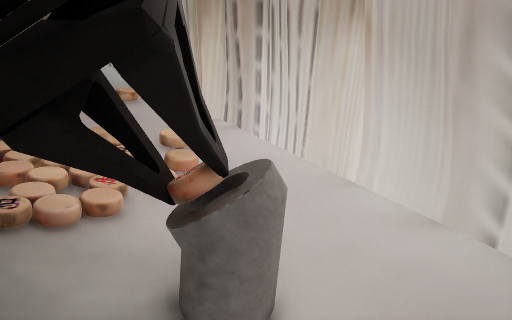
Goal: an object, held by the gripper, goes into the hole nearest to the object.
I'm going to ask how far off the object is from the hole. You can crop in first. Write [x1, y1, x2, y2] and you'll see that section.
[120, 100, 290, 270]
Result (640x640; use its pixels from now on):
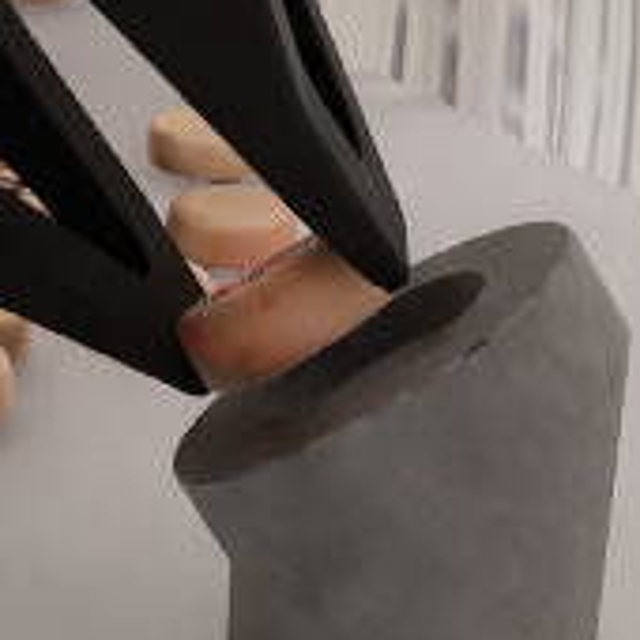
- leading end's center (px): (312, 340)
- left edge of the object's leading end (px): (215, 399)
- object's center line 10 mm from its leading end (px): (268, 267)
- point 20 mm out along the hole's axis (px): (283, 199)
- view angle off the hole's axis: 76.5°
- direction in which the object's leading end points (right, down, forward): [0.50, 0.86, 0.12]
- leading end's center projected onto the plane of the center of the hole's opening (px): (330, 369)

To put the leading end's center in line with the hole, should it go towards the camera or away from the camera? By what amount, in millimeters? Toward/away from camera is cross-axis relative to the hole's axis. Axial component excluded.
0.7 mm away

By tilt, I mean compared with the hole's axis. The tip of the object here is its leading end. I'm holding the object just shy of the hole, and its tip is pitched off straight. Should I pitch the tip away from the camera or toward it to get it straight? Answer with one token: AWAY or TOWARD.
AWAY
